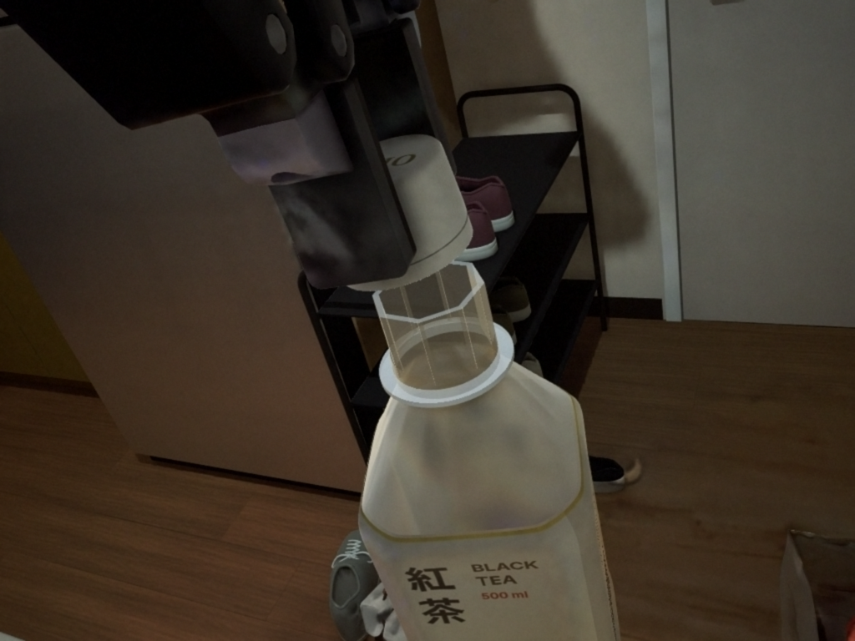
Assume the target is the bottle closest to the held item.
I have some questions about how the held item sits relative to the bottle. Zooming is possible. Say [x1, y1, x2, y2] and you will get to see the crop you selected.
[320, 130, 540, 350]
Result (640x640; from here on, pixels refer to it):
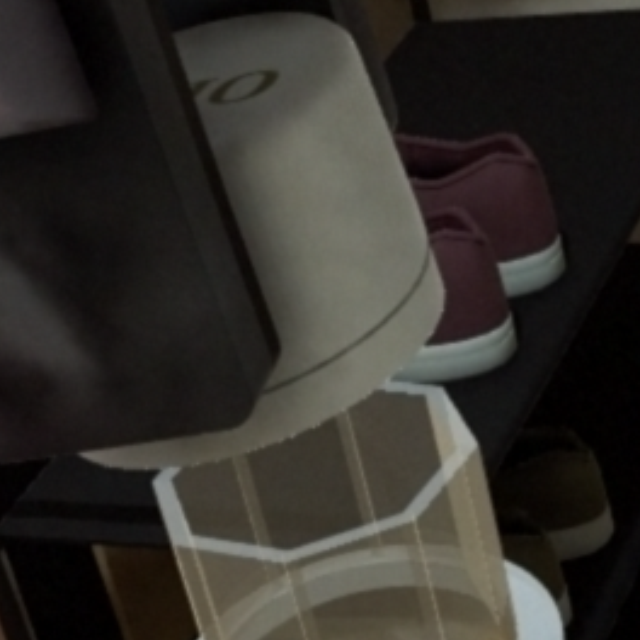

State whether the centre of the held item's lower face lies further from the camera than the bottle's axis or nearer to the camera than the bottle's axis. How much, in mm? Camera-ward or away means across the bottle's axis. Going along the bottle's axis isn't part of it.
Further, 2.7 mm

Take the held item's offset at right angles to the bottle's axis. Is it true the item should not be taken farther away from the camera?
Yes

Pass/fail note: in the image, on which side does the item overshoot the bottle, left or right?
Left

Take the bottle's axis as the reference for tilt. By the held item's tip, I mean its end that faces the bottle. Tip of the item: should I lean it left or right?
Left.

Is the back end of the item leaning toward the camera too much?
No

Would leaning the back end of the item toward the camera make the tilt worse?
No
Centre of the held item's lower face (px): (250, 354)
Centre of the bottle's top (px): (311, 462)
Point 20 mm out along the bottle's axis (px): (249, 231)
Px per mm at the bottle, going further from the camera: 6.7
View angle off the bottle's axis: 59°
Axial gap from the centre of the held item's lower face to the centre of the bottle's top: 9.0 mm
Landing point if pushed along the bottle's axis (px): (277, 453)
